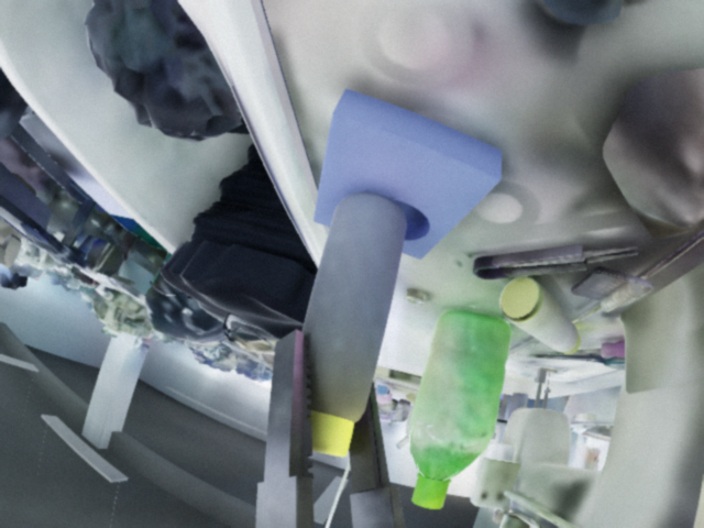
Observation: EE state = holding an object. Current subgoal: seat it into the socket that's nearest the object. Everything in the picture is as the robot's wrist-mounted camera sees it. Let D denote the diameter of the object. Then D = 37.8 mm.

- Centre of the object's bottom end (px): [371, 215]
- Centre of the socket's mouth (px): [393, 221]
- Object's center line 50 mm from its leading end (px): [350, 301]
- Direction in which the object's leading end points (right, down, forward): [0.21, -0.83, 0.52]
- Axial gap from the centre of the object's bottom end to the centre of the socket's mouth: 5 mm
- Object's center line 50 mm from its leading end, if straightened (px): [343, 305]
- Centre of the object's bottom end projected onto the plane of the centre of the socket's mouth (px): [373, 208]
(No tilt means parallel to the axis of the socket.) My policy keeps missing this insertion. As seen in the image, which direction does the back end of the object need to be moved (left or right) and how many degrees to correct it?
Left, 3 degrees
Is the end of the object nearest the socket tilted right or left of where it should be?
left
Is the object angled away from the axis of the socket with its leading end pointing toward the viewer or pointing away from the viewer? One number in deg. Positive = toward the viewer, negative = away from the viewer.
-9
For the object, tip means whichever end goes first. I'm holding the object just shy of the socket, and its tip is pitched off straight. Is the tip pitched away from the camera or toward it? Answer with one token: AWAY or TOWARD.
AWAY
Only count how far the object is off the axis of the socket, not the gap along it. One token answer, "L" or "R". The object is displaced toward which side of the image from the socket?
L
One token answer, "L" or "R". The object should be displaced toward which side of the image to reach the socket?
R
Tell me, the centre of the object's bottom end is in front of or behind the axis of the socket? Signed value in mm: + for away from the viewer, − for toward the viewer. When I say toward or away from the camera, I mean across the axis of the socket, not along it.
-7
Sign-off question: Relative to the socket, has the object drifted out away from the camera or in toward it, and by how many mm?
In toward the camera, 7 mm
